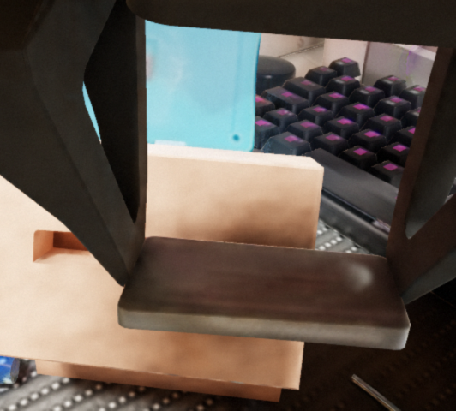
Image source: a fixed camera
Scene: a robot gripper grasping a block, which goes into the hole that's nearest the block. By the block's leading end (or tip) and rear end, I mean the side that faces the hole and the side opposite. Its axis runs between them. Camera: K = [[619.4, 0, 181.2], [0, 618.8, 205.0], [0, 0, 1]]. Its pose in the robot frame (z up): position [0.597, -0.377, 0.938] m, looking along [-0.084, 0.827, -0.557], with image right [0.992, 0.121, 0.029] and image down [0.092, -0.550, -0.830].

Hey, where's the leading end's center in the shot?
(262, 251)
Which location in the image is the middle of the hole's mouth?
(144, 254)
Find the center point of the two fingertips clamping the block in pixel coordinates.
(261, 272)
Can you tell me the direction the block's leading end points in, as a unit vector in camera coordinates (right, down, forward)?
[0.11, -0.43, 0.89]
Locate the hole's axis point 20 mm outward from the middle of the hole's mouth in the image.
(131, 274)
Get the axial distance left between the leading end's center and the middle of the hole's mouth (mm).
19.6
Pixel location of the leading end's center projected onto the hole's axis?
(131, 274)
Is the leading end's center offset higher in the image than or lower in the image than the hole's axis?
higher
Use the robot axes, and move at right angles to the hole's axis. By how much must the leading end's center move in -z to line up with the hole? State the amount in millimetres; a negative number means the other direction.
7.7
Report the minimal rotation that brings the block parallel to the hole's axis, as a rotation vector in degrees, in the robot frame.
[-16, 0, 0]
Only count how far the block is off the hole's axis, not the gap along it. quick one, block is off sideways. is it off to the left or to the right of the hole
to the right
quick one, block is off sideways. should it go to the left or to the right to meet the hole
to the left
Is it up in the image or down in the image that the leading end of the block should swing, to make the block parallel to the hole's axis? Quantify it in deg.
16 deg down
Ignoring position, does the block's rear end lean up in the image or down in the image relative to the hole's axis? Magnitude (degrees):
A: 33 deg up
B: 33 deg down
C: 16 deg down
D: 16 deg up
C
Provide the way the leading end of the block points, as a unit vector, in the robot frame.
[0.00, 0.99, -0.14]
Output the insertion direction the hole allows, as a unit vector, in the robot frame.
[0.00, 0.91, -0.41]
